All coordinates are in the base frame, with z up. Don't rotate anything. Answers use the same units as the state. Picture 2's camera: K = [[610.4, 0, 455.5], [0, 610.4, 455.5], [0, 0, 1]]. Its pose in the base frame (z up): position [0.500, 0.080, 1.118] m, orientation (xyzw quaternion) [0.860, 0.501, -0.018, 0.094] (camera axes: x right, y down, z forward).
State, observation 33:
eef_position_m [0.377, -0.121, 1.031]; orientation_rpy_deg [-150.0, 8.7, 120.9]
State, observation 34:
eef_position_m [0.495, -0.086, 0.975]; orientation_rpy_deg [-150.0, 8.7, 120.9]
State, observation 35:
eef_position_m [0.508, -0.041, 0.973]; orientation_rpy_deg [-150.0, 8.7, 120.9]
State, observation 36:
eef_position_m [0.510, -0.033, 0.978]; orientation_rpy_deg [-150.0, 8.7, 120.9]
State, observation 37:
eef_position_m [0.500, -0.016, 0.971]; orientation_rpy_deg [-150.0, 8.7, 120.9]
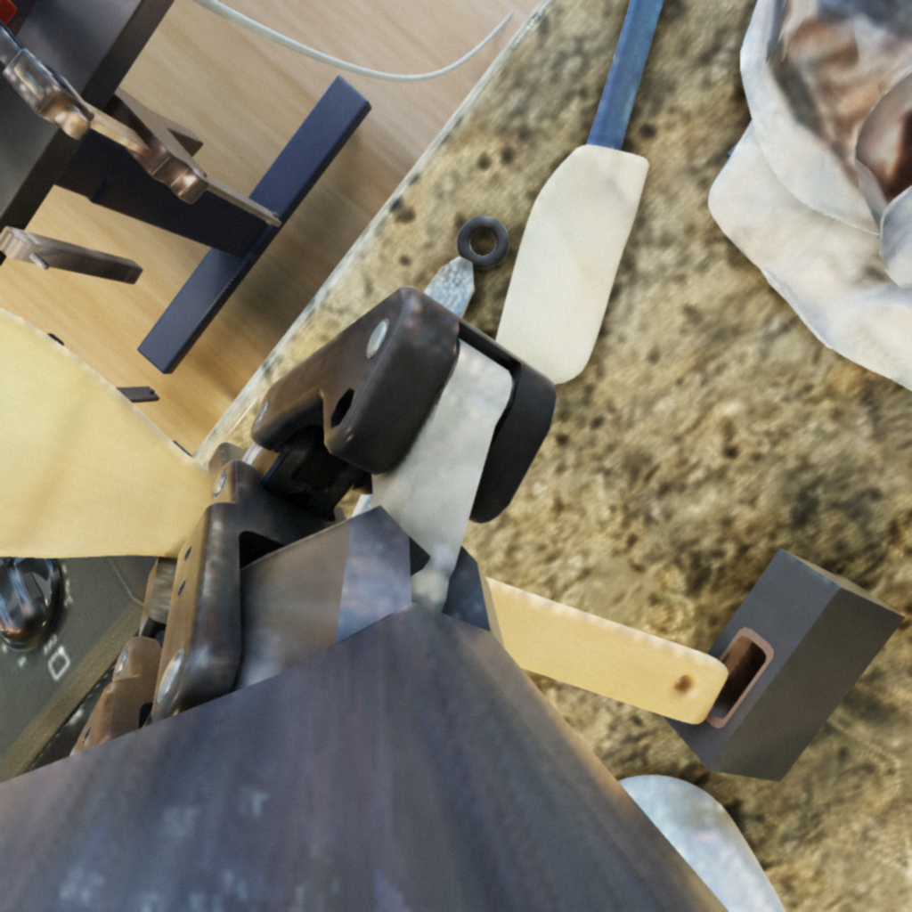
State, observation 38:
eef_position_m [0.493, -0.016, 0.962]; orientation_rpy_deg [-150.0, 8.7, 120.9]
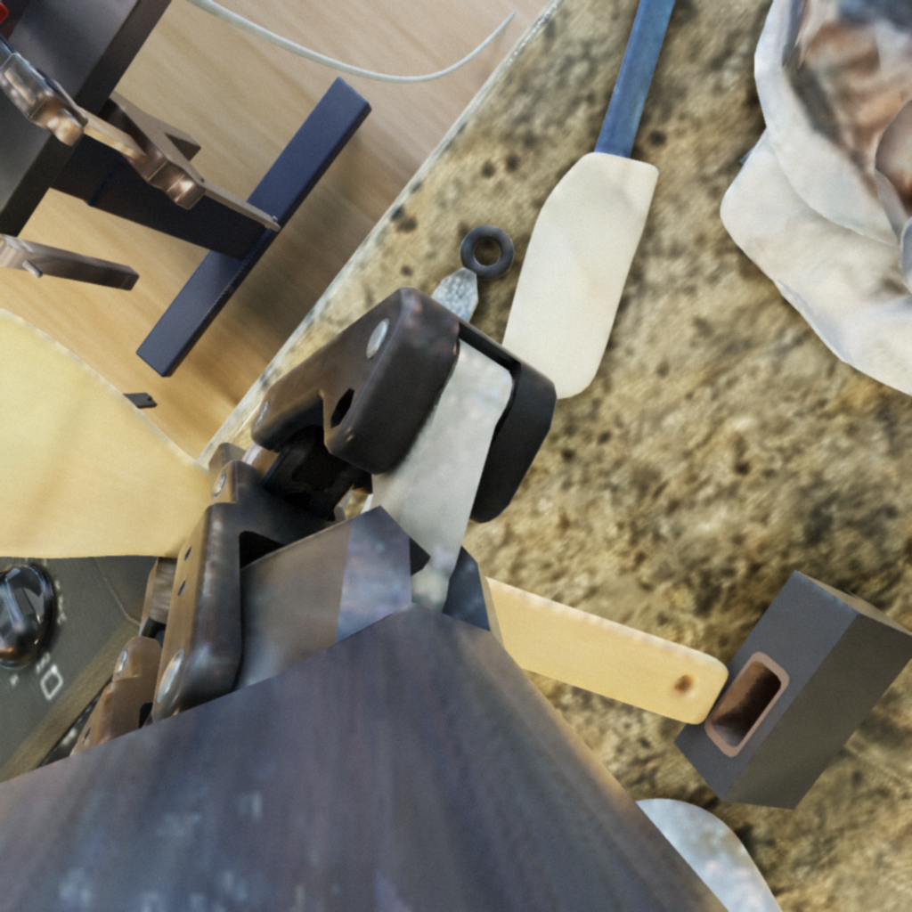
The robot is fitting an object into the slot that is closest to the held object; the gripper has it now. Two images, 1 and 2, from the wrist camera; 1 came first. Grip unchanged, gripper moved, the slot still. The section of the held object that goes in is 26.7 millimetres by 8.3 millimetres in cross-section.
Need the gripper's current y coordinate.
-0.016 m
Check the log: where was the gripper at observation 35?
[0.508, -0.041, 0.973]
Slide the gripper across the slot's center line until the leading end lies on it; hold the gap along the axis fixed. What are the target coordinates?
[0.495, -0.008, 0.972]
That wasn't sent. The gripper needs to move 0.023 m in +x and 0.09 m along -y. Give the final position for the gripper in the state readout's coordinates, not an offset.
[0.516, -0.106, 0.962]
